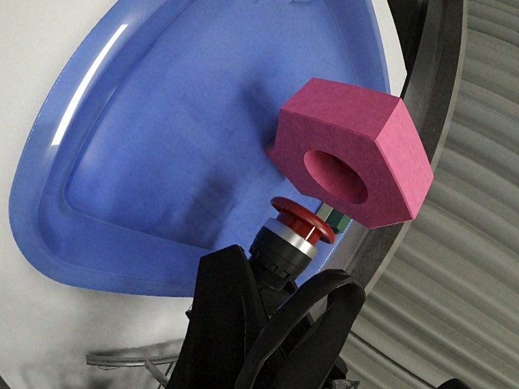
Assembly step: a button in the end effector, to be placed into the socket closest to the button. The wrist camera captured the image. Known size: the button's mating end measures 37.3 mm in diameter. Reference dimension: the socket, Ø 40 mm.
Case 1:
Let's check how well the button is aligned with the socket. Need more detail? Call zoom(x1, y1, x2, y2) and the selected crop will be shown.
zoom(190, 130, 400, 340)
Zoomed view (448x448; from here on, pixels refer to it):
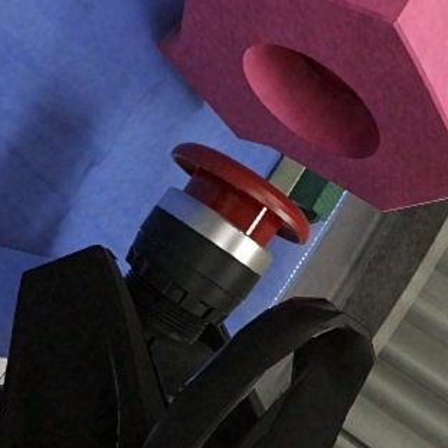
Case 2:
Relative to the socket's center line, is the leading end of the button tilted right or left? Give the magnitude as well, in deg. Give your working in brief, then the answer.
Leading end at [251, 178]
30 mm back along its center line: [176, 286]
If it were straight, that would be at [167, 281]
The difference has a component of 10.1 px right
At about 4.46 px/mm, that's 10.1 / 4.46 = 2.3 mm
Its tail end leans asin(2.3 / 30) = 4° that way, so its leading end points left
Answer: Left, 4°
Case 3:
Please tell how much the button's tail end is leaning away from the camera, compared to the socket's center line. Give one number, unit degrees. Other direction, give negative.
4
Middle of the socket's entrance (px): [308, 105]
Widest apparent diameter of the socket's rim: 164 px
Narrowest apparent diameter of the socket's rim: 71 px
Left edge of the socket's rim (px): [243, 56]
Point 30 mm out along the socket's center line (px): [234, 201]
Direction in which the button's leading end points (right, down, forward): [0.58, -0.81, 0.12]
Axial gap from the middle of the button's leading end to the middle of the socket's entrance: 23.3 mm
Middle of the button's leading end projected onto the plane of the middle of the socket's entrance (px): [307, 104]
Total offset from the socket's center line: 0.2 mm
